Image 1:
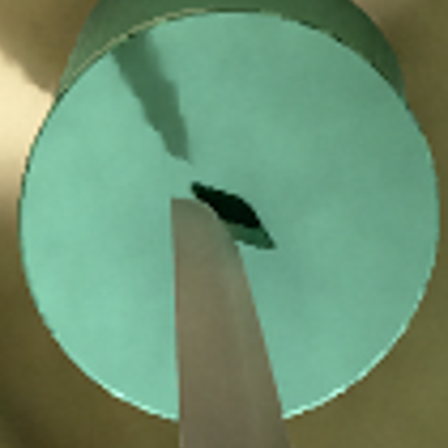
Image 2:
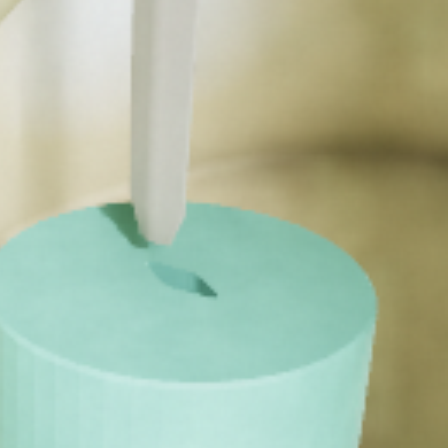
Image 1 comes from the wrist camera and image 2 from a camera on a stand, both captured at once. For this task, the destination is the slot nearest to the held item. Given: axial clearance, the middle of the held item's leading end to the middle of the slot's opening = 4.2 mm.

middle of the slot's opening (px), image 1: (232, 217)
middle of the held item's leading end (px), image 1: (202, 211)
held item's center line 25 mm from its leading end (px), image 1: (210, 274)
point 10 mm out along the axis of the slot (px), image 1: (237, 226)
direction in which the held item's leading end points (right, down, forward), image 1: [-0.13, -0.13, 0.98]
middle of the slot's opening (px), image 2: (180, 279)
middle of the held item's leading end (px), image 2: (154, 239)
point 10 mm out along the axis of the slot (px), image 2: (185, 199)
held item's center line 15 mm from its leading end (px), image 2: (157, 124)
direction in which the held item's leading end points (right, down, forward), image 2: [-0.10, 0.84, 0.53]
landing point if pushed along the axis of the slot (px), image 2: (153, 271)
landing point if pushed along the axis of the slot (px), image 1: (200, 207)
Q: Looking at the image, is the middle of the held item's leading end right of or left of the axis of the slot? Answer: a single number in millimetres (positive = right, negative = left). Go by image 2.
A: -3.2
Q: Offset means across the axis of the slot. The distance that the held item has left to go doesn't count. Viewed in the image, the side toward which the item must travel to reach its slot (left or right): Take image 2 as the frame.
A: Right
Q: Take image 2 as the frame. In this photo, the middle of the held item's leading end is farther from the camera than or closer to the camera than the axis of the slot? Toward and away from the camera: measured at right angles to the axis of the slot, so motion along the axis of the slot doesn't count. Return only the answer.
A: farther
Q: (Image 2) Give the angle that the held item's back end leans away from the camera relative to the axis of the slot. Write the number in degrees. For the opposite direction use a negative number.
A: -8
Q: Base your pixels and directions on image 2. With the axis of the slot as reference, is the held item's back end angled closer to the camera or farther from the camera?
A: closer
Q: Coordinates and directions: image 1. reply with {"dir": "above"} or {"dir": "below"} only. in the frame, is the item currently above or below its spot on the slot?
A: {"dir": "above"}
